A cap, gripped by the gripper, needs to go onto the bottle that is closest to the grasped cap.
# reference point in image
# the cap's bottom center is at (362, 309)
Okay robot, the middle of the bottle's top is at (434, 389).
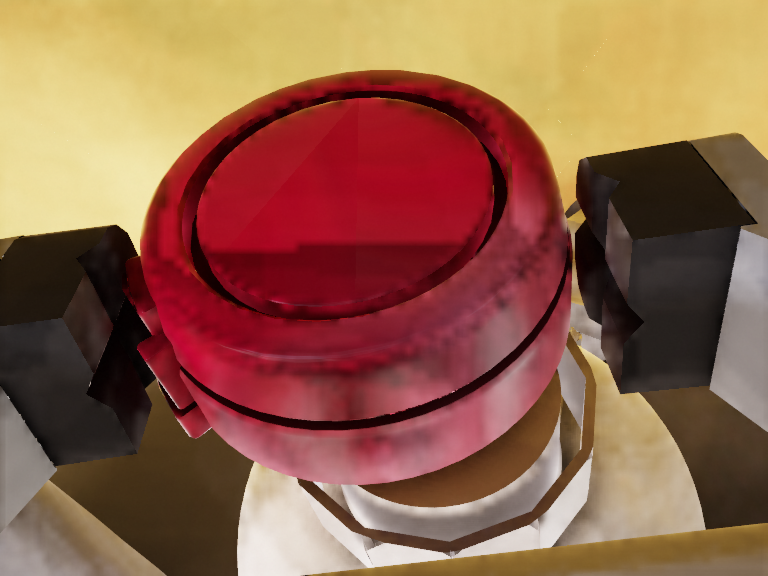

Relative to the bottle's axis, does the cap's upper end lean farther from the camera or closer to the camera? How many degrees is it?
0°
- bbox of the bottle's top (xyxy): [314, 293, 561, 506]
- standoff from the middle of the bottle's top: 14.7 mm

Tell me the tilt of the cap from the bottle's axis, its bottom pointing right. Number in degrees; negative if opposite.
-1

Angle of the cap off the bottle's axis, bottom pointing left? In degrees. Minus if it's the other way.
+1
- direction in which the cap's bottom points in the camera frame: [0.15, 0.64, 0.76]

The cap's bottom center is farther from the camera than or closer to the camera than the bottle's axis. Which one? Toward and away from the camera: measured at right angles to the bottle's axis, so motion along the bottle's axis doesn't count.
farther

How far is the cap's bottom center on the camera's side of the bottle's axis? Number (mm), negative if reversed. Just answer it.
-3.4
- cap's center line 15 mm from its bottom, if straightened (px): (334, 215)
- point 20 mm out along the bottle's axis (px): (413, 288)

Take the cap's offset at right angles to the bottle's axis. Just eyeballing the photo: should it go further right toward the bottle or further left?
It should go further right.

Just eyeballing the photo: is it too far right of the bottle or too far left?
It's too far left.
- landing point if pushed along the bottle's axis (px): (383, 379)
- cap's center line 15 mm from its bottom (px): (336, 215)

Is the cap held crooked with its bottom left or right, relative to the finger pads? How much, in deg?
right, 1°
